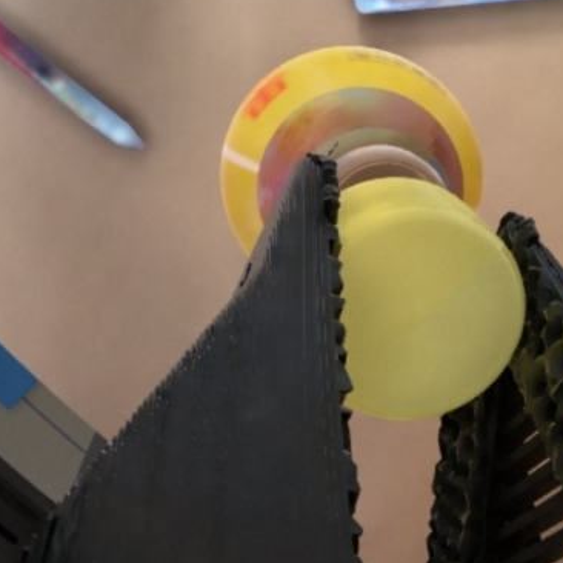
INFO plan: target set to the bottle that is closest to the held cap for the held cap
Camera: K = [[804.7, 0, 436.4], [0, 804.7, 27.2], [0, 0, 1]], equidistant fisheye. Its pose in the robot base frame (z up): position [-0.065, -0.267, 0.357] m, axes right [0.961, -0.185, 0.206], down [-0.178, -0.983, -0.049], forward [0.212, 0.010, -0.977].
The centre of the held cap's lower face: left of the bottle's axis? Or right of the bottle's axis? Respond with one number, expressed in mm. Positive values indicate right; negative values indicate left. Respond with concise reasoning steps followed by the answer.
Leading end at x=391, y=279, bottle at x=385, y=221
Gap along the axis ≈ 34.9 mm
Pushed straight on, it lands at x=363, y=231
Its miss has a component of 22.7 px left
Scale that way ≈ 5.33 px/mm
Offset = 22.7 / 5.33 = 4.3 mm
Final answer: -4.3
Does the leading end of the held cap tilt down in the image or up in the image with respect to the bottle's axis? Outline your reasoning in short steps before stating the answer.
Leading end at x=391, y=279
10 mm back along its center line: x=405, y=303
If it were straight, that would be at x=403, y=298
The difference has a component of 4.8 px down in the image
At about 7.13 px/mm, that's 4.8 / 7.13 = 0.7 mm
Its back end leans asin(0.7 / 10) = 4° that way, so its leading end points up in the image
Final answer: Up
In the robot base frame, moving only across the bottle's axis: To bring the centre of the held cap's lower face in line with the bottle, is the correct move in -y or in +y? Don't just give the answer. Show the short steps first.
Move right ≈ 4.3 mm, along [0.98, -0.19, 0.00]
Move down in the image ≈ -1.8 mm, along [-0.19, -0.98, 0.00]
y: 4.3 × -0.19 + -1.8 × -0.98 = 0.9 mm
Final answer: +y
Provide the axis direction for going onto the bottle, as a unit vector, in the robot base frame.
[0.00, 0.00, -1.00]
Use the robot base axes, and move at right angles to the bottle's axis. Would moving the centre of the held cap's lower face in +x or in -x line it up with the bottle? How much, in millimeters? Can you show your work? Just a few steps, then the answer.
Move right ≈ 4.3 mm, along [0.98, -0.19, 0.00]
Move down in the image ≈ -1.8 mm, along [-0.19, -0.98, 0.00]
x: 4.3 × 0.98 + -1.8 × -0.19 = 4.6 mm
Final answer: +x, 4.6 mm
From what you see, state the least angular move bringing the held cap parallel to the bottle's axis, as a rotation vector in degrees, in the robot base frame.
[-4, -1, 0]
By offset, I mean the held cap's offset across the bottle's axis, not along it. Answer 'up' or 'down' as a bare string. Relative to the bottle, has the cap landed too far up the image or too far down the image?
down
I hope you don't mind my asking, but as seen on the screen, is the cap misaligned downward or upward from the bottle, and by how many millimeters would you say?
Downward, 1.8 mm
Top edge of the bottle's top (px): x=385, y=155
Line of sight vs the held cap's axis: 22°
